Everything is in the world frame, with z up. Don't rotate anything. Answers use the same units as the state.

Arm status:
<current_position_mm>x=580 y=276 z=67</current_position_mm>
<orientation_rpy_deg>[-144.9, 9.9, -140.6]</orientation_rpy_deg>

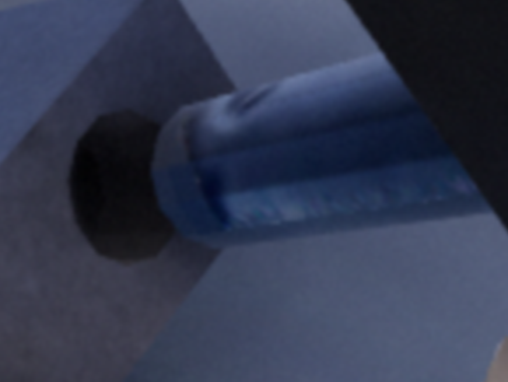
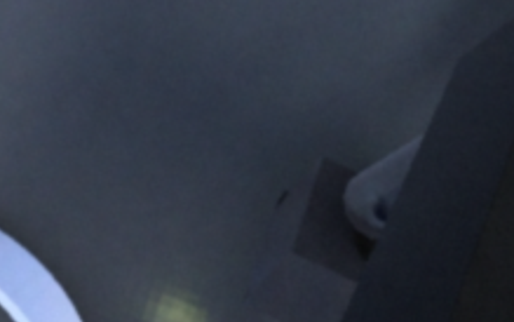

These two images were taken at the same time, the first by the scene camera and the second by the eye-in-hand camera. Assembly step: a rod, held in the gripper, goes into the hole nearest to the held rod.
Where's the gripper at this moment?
x=580 y=276 z=67
